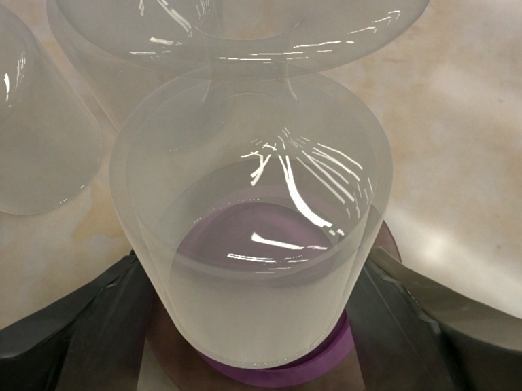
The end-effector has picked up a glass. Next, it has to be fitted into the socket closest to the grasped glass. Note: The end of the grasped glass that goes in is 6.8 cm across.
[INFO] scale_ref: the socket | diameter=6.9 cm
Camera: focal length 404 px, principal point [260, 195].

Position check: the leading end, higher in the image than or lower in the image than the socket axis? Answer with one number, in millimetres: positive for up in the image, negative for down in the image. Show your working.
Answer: Leading end at [255, 272], socket at [272, 277]
Gap along the axis ≈ 10.1 mm
Pushed straight in, it lands at [256, 277]
Its miss has a component of 0.5 px up in the image
Scale that way ≈ 2.53 px/mm
Offset = 0.5 / 2.53 = 0.2 mm
=> 0.2
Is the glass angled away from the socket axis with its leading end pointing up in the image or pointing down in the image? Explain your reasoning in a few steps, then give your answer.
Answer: Leading end at [255, 272]
50 mm back along its center line: [253, 194]
If it were straight, that would be at [253, 241]
The difference has a component of 48.2 px up in the image
At about 3.58 px/mm, that's 48.2 / 3.58 = 13.5 mm
Its top leans asin(13.5 / 50) = 16° that way, so its leading end points down in the image
=> down
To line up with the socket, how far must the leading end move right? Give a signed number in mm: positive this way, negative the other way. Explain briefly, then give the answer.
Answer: Leading end at [255, 272], socket at [272, 277]
Gap along the axis ≈ 10.1 mm
Pushed straight in, it lands at [256, 277]
Its miss has a component of 16.3 px left
Scale that way ≈ 2.51 px/mm
Offset = 16.3 / 2.51 = 6.5 mm
=> 6.5
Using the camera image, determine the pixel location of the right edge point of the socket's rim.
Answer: [359, 277]
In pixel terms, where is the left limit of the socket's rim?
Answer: [185, 277]
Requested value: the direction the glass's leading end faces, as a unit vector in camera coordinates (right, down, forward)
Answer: [0.00, 0.59, 0.81]
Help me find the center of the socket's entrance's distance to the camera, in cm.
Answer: 16.4 cm
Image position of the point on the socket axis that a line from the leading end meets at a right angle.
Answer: [273, 273]
